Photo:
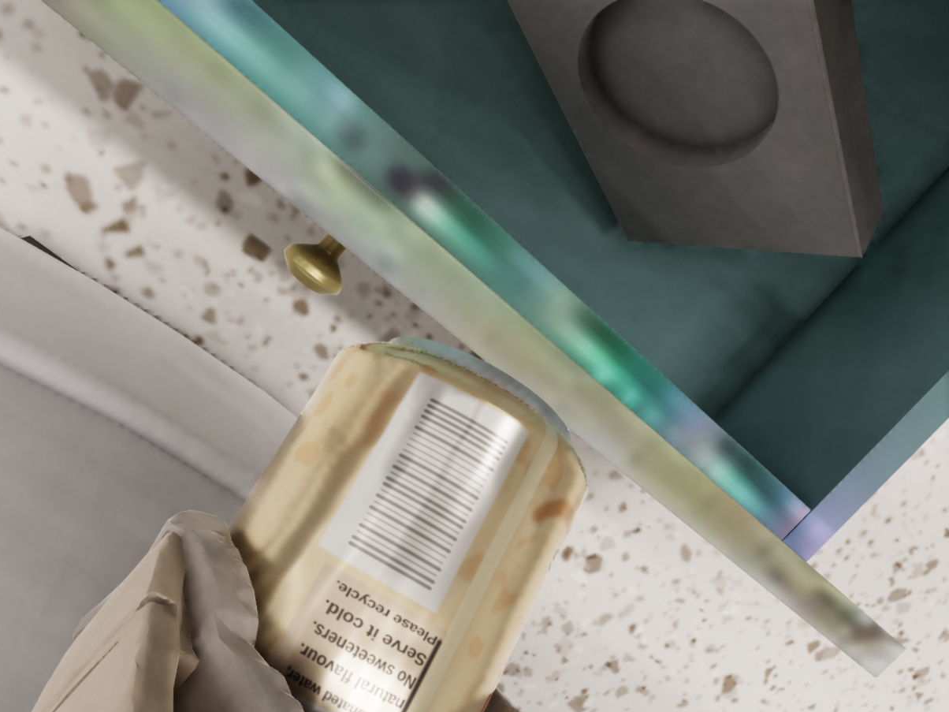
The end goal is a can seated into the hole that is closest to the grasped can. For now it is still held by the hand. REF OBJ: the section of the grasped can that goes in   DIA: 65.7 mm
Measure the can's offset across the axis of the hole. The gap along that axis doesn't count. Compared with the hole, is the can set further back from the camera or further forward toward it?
Further forward

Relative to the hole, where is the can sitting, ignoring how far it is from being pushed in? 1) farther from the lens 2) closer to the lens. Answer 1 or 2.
2

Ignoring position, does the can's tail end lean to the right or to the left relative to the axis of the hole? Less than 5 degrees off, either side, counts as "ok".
ok

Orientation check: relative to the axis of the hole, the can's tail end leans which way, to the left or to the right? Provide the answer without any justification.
Right
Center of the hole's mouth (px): [671, 89]
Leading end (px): [477, 394]
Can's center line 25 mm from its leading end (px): [426, 485]
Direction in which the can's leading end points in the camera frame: [0.48, -0.83, 0.28]

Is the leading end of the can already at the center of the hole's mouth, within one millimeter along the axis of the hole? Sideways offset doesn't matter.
No
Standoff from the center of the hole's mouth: 137.3 mm
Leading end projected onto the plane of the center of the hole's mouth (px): [717, 14]
